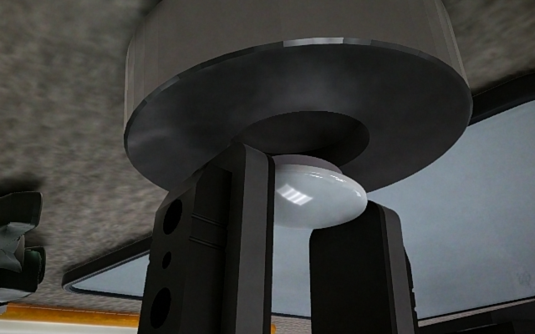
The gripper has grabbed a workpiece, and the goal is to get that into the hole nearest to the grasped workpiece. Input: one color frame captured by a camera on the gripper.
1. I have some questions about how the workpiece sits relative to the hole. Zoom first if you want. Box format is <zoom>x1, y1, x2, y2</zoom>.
<zoom>210, 60, 450, 300</zoom>
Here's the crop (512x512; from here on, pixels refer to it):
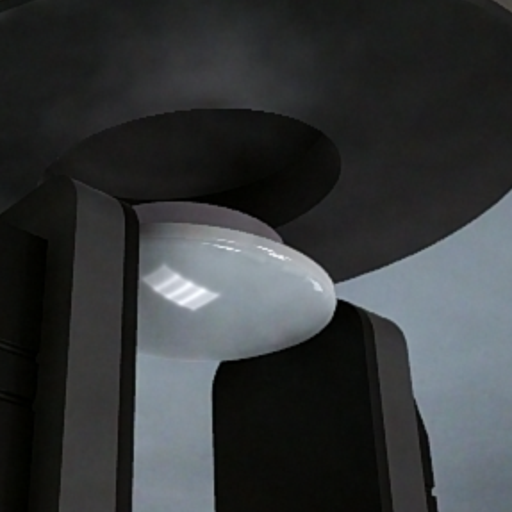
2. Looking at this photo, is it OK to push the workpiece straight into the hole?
No. Swing the workpiece's rear end 10° to the right, pivoting on its leading end. Move the workpiece 0.8 mm to the right and 3.5 mm toward the viewer. Then guide it straight in.
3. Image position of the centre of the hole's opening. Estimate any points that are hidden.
(188, 187)
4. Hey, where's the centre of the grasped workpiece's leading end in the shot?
(187, 245)
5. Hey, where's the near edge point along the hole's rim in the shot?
(179, 110)
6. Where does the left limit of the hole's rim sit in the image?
(37, 206)
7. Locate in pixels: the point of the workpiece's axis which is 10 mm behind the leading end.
(180, 338)
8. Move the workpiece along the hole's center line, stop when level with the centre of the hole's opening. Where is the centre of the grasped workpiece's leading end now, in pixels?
(182, 204)
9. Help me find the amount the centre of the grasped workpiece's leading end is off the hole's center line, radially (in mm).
3.6 mm
